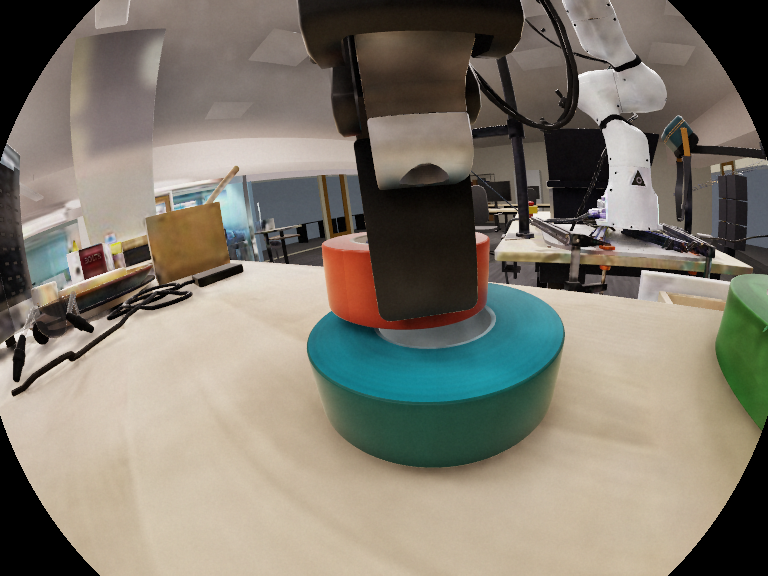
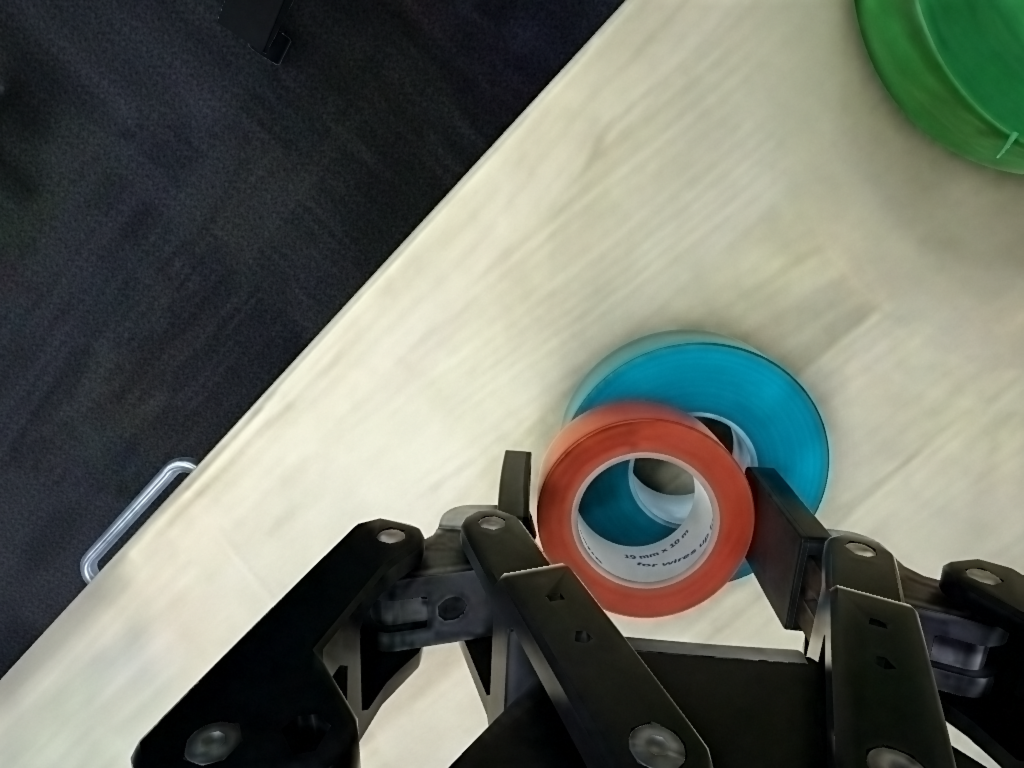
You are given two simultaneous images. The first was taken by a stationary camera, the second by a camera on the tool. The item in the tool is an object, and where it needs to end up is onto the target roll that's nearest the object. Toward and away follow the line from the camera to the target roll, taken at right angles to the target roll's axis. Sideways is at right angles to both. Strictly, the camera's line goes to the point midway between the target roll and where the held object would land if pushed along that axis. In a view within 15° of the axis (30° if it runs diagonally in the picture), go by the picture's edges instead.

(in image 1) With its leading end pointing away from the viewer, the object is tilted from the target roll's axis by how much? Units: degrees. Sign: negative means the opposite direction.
0
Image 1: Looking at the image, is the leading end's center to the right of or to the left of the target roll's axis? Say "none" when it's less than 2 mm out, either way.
left
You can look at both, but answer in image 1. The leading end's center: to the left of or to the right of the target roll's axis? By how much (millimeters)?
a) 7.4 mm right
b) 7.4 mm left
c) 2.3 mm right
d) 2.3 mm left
b
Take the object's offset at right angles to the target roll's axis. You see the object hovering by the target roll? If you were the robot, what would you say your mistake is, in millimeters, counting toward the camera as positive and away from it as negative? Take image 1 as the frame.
-14.9 mm
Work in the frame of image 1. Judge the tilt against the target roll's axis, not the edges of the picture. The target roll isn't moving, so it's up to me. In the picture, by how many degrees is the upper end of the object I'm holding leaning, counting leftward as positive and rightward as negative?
-4°
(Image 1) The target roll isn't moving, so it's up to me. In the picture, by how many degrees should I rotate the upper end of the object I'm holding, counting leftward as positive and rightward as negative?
4°
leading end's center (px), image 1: (408, 295)
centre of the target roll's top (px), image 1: (434, 316)
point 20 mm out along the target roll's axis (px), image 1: (429, 246)
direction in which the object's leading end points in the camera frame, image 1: [0.06, 0.95, 0.30]
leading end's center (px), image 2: (633, 490)
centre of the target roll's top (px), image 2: (692, 472)
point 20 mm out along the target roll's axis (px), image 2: (709, 506)
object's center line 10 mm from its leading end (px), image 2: (638, 505)
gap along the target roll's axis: 1.9 mm
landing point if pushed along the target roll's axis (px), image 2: (632, 487)
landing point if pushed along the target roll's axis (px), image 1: (409, 300)
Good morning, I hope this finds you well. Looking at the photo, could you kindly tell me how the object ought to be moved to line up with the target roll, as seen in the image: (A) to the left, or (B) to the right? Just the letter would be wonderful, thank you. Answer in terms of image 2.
B
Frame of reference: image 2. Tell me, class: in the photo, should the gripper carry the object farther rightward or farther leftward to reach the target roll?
It should carry it farther rightward.
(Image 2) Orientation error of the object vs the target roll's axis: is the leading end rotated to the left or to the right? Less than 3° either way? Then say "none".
none
